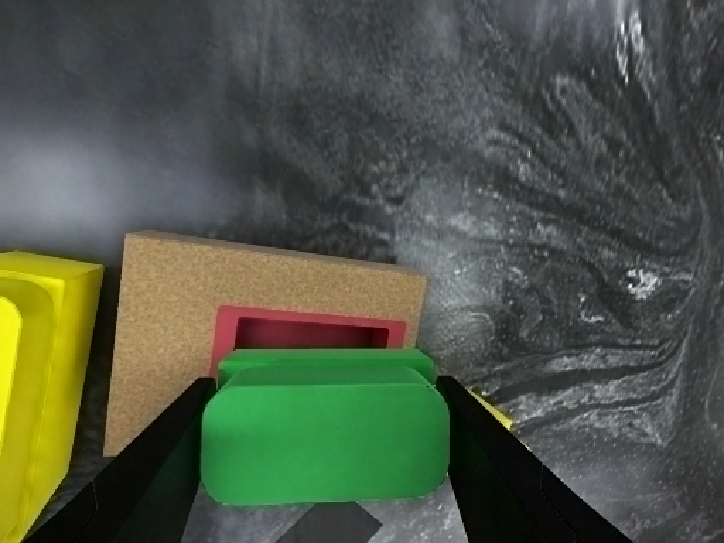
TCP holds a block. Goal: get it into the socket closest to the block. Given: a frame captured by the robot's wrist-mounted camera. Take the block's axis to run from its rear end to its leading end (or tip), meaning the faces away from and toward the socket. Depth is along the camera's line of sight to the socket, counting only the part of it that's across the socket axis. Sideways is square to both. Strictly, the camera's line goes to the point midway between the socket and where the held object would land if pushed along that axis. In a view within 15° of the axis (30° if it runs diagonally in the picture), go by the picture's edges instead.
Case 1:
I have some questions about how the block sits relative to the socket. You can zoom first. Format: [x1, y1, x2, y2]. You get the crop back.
[180, 130, 560, 510]
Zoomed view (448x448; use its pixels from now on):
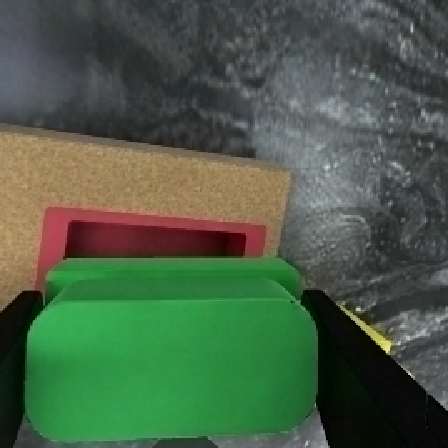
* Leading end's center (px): (174, 312)
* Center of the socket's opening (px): (157, 271)
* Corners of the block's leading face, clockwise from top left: (63, 257), (282, 257), (281, 364), (60, 370)
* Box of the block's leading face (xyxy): [60, 257, 282, 370]
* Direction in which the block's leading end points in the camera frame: [-0.10, 0.03, 0.99]
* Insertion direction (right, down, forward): [-0.31, -0.15, 0.94]
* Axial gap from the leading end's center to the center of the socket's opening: 32 mm
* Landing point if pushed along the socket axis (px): (155, 271)
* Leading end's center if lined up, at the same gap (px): (177, 312)
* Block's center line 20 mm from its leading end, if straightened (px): (192, 349)
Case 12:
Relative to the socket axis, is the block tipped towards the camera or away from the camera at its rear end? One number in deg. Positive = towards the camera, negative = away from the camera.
15
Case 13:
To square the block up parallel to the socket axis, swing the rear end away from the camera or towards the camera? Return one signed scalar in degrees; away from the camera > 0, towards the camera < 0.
15
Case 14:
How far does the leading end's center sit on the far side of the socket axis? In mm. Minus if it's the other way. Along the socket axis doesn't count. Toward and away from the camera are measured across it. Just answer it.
-1
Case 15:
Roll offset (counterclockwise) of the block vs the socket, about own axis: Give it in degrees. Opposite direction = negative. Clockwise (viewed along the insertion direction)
7
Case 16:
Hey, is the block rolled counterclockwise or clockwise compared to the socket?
Counterclockwise
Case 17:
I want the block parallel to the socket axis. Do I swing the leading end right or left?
Left
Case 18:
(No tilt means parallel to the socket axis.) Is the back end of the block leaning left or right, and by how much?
Left, 7°
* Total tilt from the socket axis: 16°
